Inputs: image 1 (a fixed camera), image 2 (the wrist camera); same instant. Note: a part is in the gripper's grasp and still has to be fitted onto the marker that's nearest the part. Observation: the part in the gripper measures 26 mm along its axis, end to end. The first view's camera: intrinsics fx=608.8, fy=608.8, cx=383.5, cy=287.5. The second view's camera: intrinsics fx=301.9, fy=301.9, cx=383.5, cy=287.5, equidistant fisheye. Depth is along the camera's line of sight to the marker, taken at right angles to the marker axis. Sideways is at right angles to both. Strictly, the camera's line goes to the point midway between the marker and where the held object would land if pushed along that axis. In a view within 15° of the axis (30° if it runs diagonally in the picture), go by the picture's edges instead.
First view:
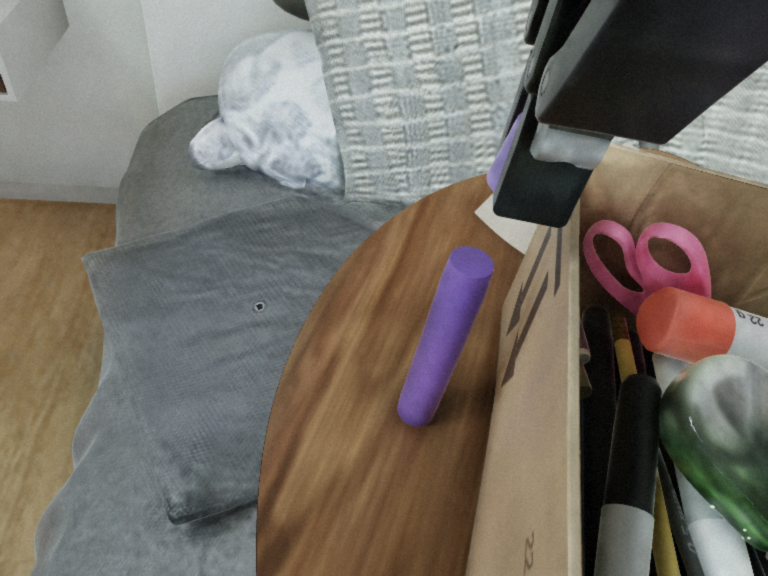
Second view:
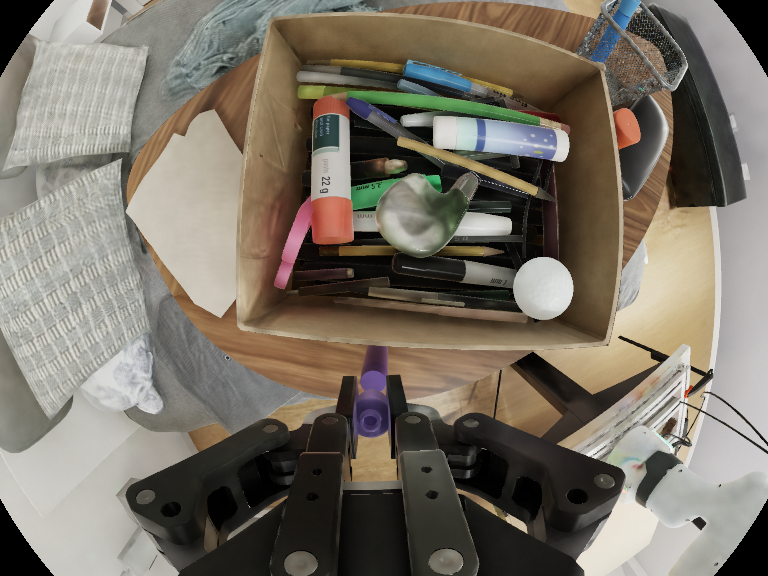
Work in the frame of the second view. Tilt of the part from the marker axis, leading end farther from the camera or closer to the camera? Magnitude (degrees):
11° farther
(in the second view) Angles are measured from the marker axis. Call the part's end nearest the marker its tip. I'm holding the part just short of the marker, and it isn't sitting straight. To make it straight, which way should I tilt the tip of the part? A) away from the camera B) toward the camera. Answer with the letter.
B
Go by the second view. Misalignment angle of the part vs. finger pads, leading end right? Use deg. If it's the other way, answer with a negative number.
0
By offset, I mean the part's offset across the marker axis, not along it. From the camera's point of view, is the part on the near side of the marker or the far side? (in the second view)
The near side.
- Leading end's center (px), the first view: (508, 188)
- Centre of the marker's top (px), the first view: (472, 261)
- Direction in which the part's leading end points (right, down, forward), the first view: [-0.36, 0.61, 0.70]
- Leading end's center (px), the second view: (372, 404)
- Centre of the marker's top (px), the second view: (373, 382)
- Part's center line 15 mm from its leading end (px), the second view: (371, 413)
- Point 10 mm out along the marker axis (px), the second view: (373, 389)
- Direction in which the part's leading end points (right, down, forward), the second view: [-0.02, 0.09, 1.00]
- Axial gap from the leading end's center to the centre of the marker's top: 32 mm
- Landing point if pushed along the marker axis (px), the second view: (373, 378)
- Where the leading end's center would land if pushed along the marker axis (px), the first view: (479, 263)
